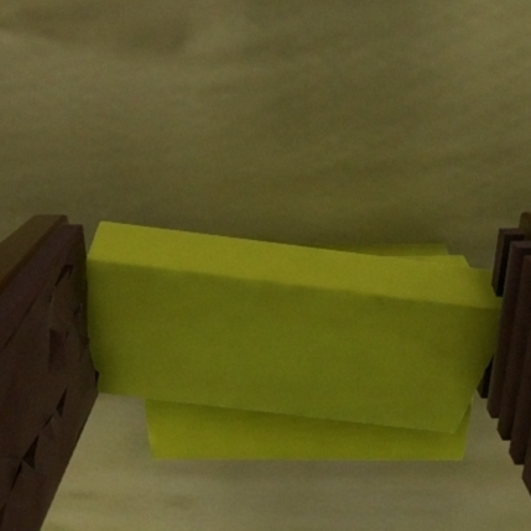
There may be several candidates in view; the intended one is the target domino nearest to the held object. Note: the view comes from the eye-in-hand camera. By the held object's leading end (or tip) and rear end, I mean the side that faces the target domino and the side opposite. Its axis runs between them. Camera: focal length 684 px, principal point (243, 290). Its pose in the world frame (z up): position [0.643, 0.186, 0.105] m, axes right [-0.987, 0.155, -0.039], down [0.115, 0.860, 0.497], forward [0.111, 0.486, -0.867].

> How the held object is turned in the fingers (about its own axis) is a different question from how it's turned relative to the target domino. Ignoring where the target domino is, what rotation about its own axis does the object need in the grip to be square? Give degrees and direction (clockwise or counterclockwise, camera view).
9° counterclockwise
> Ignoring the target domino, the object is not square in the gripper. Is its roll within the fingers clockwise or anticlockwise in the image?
Clockwise
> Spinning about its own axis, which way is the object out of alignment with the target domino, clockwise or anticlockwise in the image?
It's out clockwise.
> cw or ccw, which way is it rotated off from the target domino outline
cw
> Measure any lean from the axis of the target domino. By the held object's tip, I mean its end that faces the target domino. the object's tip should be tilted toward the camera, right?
no
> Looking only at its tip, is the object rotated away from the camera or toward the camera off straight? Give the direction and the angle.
Toward the camera, 9°
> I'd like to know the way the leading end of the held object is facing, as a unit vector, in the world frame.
[-0.02, -0.15, -0.99]
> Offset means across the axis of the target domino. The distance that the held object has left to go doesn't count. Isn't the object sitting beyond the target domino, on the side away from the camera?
No
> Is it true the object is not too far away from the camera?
Yes
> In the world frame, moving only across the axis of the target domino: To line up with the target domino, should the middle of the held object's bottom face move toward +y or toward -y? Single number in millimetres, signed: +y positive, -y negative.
17.7
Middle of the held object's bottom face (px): (287, 312)
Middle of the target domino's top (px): (306, 406)
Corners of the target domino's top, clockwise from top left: (134, 345), (484, 344), (464, 462), (149, 461)
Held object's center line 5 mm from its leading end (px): (288, 340)
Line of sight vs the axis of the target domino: 39 degrees
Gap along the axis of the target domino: 3.6 mm
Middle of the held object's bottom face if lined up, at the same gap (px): (307, 423)
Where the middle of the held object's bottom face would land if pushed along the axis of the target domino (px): (286, 297)
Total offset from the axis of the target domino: 17.7 mm
